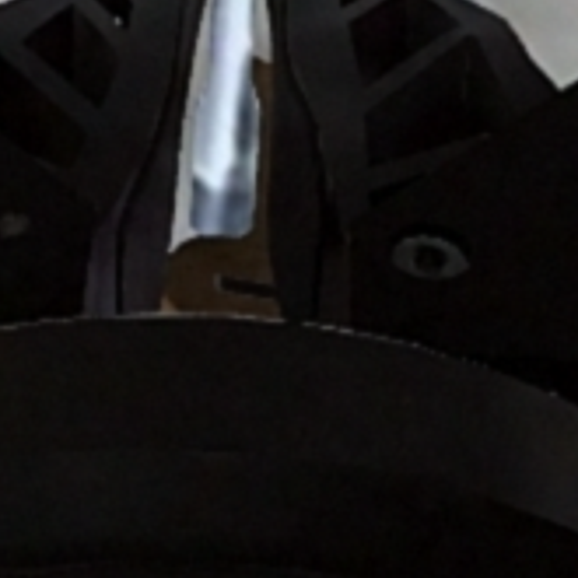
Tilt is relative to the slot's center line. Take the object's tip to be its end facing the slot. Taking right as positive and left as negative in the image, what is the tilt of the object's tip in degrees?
8°
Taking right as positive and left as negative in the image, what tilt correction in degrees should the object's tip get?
-8°
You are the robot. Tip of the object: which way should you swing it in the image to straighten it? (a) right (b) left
b
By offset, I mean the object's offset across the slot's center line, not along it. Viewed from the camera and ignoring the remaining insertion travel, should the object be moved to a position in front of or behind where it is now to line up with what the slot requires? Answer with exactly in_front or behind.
in_front
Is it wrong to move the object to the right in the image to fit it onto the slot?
No
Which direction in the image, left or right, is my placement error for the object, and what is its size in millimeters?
Left, 6.2 mm
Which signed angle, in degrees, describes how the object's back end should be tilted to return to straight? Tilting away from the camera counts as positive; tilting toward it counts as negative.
+6°
